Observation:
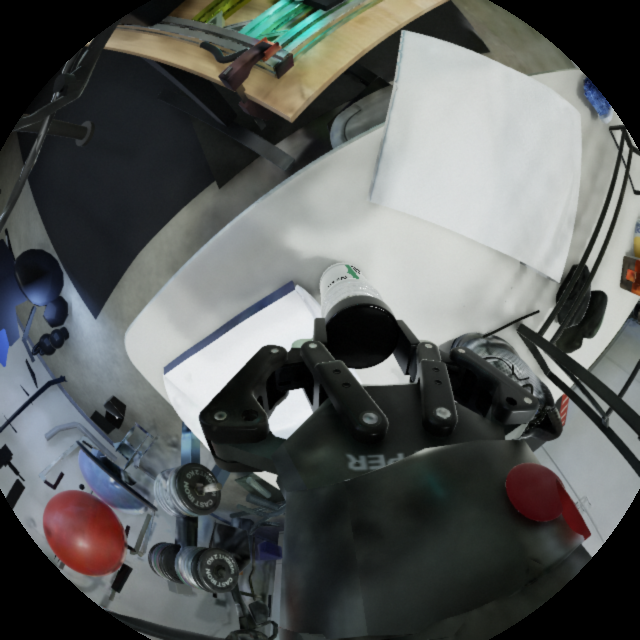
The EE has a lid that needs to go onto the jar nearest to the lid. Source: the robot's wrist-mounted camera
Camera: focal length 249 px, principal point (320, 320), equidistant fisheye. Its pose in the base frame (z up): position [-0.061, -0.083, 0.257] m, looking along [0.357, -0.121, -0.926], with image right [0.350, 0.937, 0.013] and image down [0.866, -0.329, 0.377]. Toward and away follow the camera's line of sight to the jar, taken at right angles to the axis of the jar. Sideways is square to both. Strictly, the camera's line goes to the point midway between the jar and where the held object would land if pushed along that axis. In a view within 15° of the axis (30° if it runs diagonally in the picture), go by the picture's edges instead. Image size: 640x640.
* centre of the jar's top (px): (356, 320)
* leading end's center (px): (359, 329)
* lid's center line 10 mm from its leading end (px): (361, 337)
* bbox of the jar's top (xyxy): [325, 290, 386, 348]
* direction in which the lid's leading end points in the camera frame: [0.02, -0.49, 0.87]
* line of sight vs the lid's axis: 32°
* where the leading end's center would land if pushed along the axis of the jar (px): (358, 326)
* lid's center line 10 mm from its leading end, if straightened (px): (361, 335)
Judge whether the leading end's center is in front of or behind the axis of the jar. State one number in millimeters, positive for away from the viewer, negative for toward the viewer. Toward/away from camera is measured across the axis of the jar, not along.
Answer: 4
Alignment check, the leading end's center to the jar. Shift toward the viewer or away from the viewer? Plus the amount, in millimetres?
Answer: toward, 4 mm
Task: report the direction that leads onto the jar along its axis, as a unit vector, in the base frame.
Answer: [0.00, 0.00, -1.00]
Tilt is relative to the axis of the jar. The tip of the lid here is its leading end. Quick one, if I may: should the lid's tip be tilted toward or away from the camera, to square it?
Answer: Away
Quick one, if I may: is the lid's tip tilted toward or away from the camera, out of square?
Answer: Toward
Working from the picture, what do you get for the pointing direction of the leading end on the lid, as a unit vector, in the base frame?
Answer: [-0.10, 0.07, -0.99]
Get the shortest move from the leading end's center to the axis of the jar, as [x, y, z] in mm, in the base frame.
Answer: [-4.5, 0.0, 0.0]
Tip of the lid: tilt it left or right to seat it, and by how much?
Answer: Left by 4°
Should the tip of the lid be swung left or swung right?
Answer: It should be swung left.
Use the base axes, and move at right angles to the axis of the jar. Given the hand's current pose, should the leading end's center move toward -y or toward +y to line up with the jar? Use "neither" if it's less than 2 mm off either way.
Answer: neither
